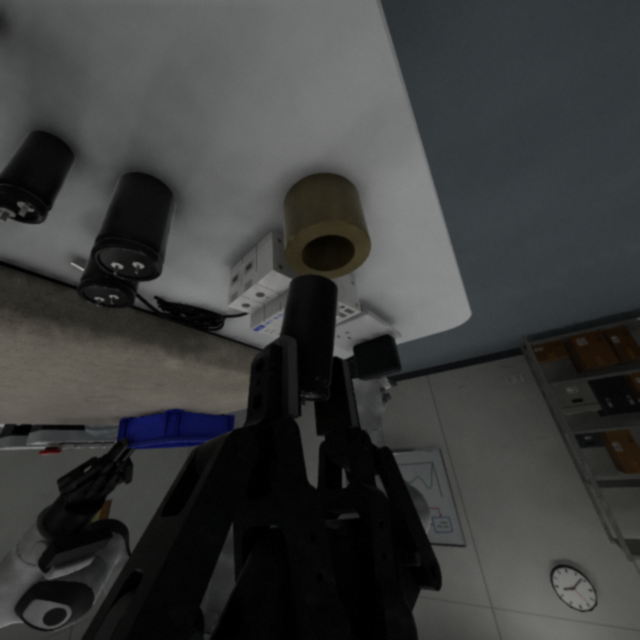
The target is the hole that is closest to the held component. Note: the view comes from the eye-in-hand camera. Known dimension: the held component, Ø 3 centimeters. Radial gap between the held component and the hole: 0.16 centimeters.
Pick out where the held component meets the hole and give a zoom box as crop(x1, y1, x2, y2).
crop(230, 160, 470, 400)
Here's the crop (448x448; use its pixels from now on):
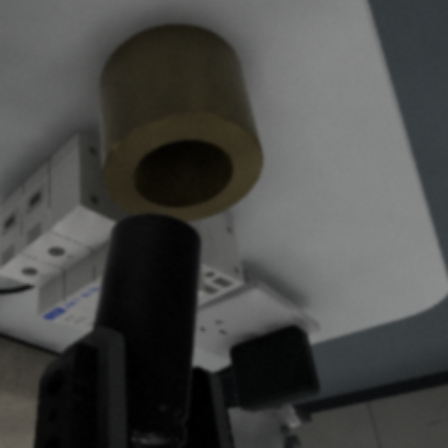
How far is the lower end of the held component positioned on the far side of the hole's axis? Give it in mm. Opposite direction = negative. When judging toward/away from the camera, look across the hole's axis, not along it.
4.1
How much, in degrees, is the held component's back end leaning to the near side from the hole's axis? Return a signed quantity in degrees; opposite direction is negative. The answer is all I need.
-1
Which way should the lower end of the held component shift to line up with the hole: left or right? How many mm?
11.2 mm right
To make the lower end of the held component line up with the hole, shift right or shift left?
Right
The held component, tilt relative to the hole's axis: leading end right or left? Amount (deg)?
11° right
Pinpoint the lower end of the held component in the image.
(156, 238)
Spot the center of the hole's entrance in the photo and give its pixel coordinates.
(183, 176)
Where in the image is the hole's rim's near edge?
(180, 140)
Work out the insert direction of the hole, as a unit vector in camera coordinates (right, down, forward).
[-0.10, -0.89, 0.44]
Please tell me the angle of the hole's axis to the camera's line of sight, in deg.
50
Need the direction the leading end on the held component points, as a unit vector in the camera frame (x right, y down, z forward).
[0.10, -0.90, 0.42]
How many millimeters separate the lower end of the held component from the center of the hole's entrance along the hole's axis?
20.3 mm
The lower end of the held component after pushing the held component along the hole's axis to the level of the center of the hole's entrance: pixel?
(151, 188)
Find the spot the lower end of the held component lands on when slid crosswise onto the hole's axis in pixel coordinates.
(190, 227)
